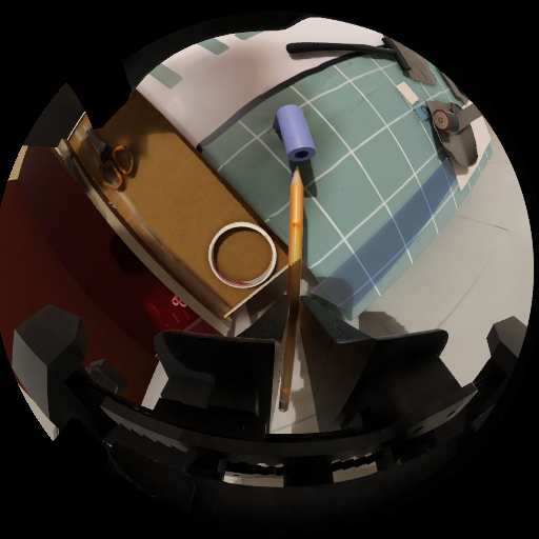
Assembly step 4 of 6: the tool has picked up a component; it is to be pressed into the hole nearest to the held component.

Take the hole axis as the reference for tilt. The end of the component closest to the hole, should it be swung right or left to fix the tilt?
It should be swung left.
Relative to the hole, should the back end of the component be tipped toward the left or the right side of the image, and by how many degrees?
Toward the right side, 11.8 degrees
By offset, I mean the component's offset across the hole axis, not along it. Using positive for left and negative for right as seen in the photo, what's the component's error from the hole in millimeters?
+4.5 mm
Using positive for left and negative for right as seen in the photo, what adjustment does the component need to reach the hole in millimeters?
-4.5 mm
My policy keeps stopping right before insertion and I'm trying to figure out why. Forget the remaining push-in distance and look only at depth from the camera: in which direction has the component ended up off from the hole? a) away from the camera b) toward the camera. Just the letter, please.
a
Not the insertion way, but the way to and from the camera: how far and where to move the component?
3.0 mm closer to the camera
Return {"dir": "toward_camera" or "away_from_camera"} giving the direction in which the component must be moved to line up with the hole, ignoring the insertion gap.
{"dir": "toward_camera"}
